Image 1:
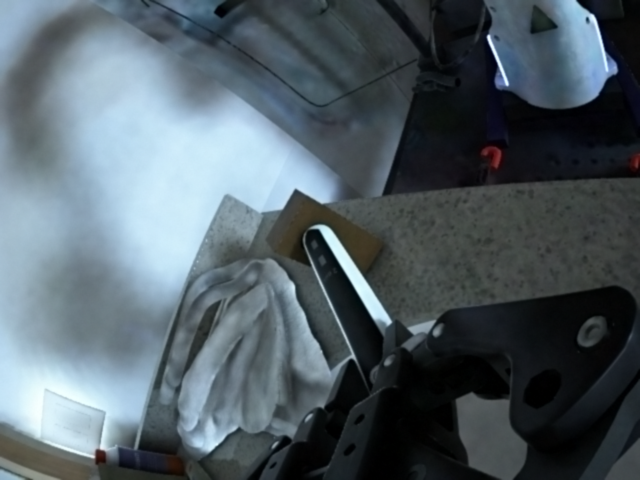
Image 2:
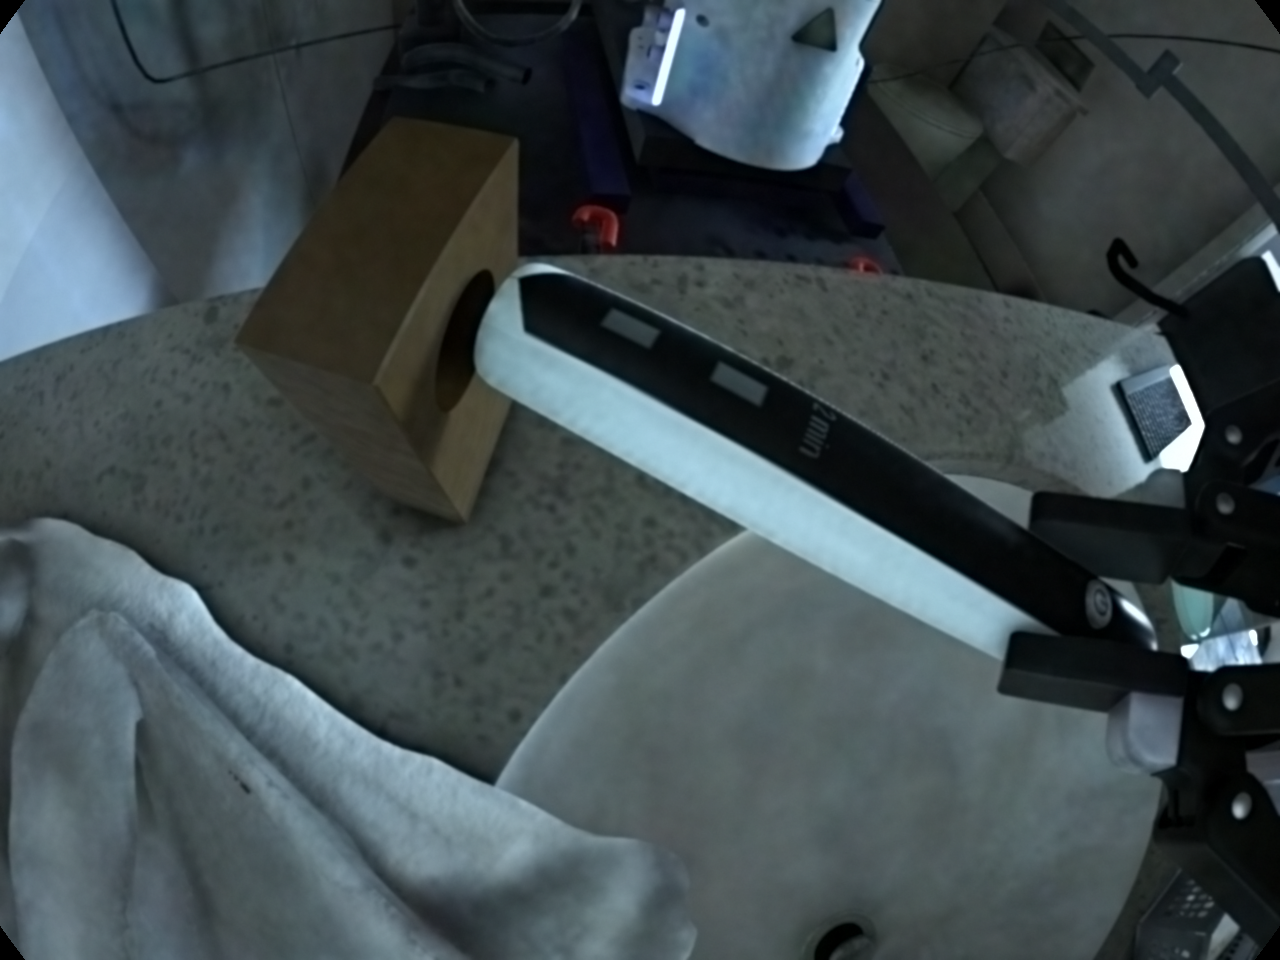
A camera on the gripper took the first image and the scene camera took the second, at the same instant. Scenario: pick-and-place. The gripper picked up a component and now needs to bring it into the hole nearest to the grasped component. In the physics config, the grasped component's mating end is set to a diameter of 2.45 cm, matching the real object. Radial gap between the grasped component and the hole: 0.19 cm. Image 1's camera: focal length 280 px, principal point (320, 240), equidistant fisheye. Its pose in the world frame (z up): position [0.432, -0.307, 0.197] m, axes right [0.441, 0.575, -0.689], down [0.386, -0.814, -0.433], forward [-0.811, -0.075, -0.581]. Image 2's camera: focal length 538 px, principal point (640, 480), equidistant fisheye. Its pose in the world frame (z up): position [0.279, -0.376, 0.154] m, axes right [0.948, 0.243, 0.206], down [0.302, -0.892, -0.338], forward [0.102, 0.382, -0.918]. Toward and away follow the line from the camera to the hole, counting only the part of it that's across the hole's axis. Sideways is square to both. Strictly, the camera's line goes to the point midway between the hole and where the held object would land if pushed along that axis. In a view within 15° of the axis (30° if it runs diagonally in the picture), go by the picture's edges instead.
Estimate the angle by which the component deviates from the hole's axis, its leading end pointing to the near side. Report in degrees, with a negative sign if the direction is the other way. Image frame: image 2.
-9
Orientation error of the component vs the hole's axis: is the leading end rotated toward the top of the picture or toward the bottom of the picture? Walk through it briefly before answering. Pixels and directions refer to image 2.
Leading end at (508, 320)
50 mm back along its center line: (766, 447)
If it were straight, that would be at (772, 408)
The difference has a component of 39.3 px toward the bottom of the picture
At about 5.68 px/mm, that's 39.3 / 5.68 = 6.9 mm
Its back end leans asin(6.9 / 50) = 8° that way, so its leading end points toward the top of the picture
Answer: up
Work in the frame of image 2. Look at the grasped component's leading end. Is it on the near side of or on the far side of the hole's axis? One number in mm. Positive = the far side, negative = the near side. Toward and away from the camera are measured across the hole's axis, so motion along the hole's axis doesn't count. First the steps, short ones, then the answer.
Image 2: leading end at (508, 320), hole at (466, 341)
Image 1: leading end at (317, 236), hole at (316, 239)
Let g be the gap along the axis, d the offset away from image 2's camera, and s the offset downward in image 2
s ≈ -5.8 mm
In image 2 it looks 5.9 mm out along the axis: 0.96 g + 0.28 d + 0.01 s = 5.9
In image 1 it looks -2.1 mm across the axis (down is positive): -0.66 d + 0.75 s = -2.1
Solving: g = 7.2 mm, d = -3.4 mm
Answer: -3.4
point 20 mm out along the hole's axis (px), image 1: (328, 250)
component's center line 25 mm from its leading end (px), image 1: (327, 255)
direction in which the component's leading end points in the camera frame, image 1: [-0.28, -0.52, 0.81]
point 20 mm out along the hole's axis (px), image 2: (567, 372)
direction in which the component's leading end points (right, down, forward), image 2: [-0.89, -0.46, 0.03]
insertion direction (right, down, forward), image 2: [-0.95, -0.30, -0.10]
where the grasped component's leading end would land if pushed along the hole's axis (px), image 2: (471, 309)
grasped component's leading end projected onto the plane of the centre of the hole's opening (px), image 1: (313, 233)
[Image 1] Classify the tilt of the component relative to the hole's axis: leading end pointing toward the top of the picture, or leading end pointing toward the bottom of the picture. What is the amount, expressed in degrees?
12° up
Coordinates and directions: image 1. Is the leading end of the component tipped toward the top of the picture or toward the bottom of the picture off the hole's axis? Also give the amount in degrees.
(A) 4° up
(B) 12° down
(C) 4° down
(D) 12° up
D
